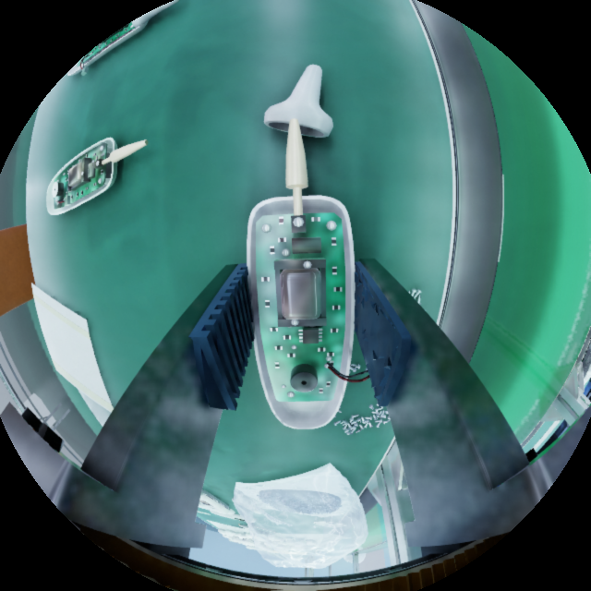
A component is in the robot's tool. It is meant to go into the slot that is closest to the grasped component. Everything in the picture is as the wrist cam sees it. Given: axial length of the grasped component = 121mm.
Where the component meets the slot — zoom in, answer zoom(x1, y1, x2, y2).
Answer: zoom(210, 50, 340, 180)
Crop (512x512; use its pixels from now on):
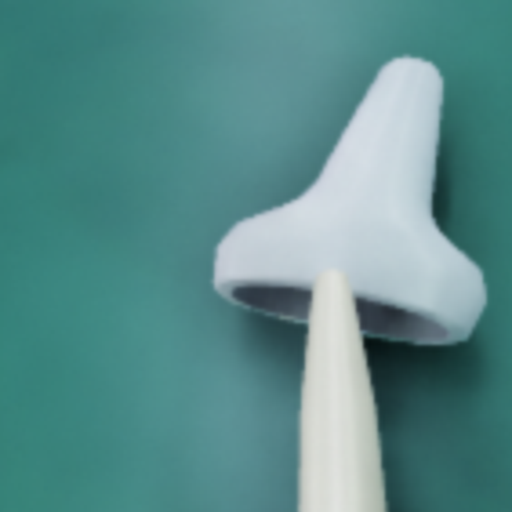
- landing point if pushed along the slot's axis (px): (338, 254)
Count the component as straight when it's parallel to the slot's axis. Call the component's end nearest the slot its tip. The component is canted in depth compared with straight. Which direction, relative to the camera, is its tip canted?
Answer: Away from the camera
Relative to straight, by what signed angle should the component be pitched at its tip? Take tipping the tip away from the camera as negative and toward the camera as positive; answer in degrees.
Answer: +9°
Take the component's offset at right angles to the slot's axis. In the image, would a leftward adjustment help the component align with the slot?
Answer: No
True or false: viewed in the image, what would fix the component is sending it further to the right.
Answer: True
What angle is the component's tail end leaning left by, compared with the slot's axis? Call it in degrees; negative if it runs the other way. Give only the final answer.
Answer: -15
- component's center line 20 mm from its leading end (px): (341, 485)
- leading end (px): (331, 277)
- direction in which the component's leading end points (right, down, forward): [-0.04, -0.97, -0.23]
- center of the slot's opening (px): (339, 311)
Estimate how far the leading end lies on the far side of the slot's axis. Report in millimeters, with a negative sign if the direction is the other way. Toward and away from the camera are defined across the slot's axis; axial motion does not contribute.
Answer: -13.6
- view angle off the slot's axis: 68°
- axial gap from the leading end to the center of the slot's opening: 2.5 mm
